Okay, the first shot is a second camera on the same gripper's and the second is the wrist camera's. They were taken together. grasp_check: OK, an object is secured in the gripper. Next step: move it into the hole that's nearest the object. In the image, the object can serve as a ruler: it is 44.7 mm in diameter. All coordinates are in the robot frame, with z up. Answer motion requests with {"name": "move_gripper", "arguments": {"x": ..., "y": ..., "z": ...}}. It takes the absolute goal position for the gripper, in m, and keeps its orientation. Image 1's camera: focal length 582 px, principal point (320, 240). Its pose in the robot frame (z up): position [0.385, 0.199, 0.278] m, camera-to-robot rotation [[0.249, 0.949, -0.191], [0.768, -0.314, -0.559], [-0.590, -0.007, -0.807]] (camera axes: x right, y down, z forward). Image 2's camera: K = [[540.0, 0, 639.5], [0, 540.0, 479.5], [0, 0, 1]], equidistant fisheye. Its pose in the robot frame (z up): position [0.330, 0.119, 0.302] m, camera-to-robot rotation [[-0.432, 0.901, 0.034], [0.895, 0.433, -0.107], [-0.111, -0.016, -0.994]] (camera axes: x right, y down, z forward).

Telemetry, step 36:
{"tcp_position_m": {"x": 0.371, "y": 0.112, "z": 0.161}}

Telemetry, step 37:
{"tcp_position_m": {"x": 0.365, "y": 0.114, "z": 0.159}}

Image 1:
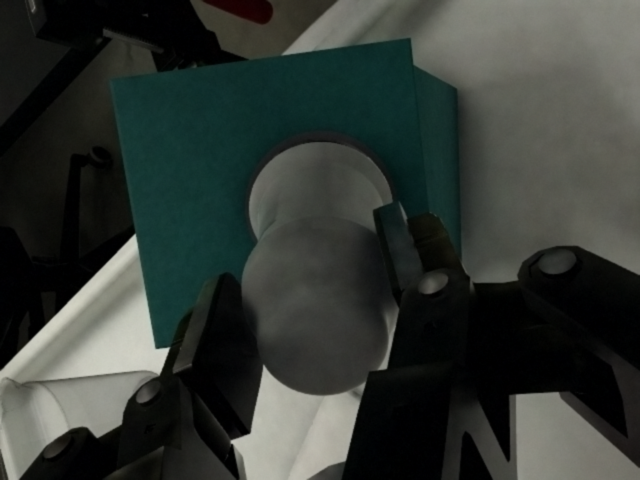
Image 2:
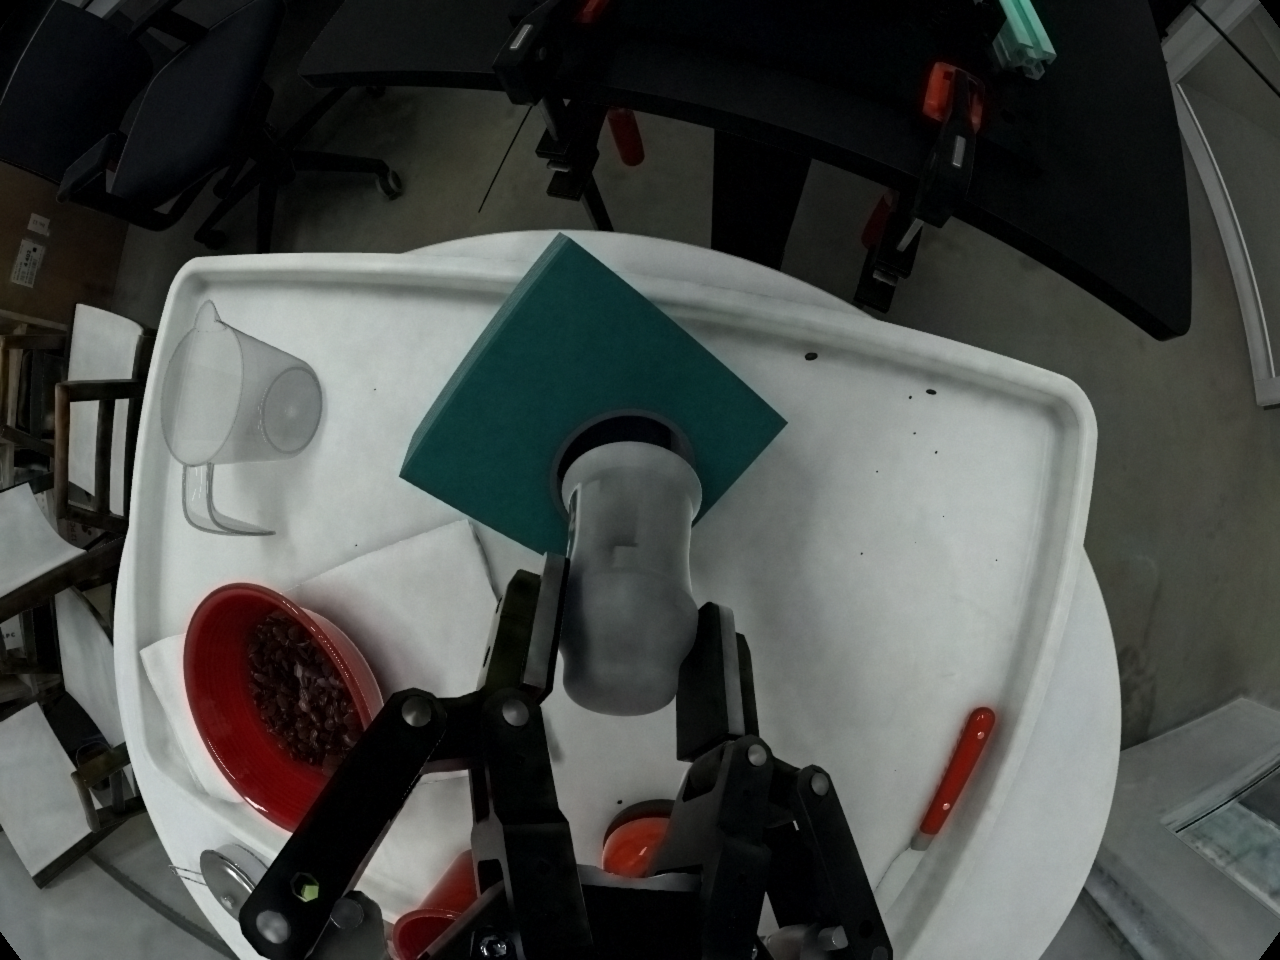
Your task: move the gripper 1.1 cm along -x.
{"name": "move_gripper", "arguments": {"x": 0.354, "y": 0.114, "z": 0.159}}

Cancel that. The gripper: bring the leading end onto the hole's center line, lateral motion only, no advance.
{"name": "move_gripper", "arguments": {"x": 0.365, "y": 0.114, "z": 0.159}}
